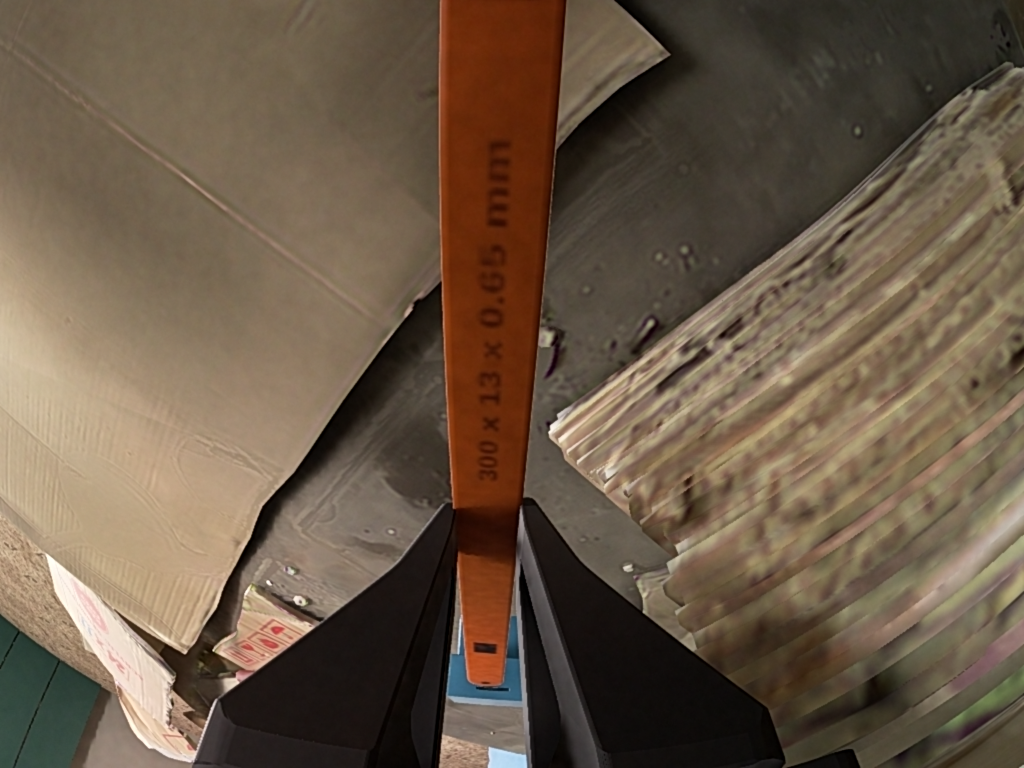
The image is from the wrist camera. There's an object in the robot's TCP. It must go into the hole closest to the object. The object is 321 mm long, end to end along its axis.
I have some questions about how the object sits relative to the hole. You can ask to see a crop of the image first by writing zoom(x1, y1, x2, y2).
zoom(430, 640, 530, 740)
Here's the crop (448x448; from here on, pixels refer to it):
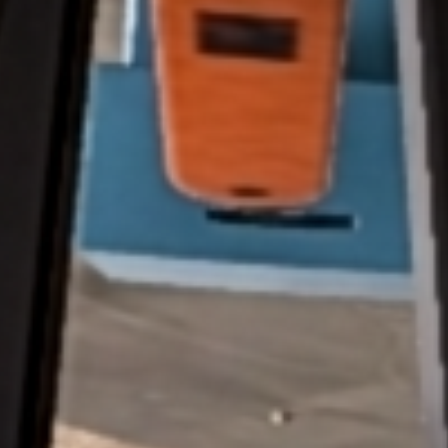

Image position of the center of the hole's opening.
(282, 219)

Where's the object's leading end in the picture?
(248, 202)

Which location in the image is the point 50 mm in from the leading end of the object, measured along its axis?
(249, 27)

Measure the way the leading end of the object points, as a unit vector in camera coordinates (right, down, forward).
[-0.05, 0.77, 0.64]

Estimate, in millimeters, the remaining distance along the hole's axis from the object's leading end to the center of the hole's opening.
Hard to tell from nearly end-on: probably 12 to 38 mm. A side view would settle it.

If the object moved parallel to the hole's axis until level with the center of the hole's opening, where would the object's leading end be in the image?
(257, 222)

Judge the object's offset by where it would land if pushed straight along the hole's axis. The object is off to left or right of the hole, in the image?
Left

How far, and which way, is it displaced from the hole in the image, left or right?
2.5 mm left

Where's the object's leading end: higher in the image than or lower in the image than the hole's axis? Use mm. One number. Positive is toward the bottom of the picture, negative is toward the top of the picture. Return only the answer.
0.4

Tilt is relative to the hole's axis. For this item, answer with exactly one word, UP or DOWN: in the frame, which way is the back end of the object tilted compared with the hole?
UP

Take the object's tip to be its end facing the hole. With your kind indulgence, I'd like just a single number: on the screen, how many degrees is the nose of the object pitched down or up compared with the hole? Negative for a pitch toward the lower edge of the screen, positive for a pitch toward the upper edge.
-9°

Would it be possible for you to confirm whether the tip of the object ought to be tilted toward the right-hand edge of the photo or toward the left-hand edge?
It ought to be tilted toward the right-hand edge.
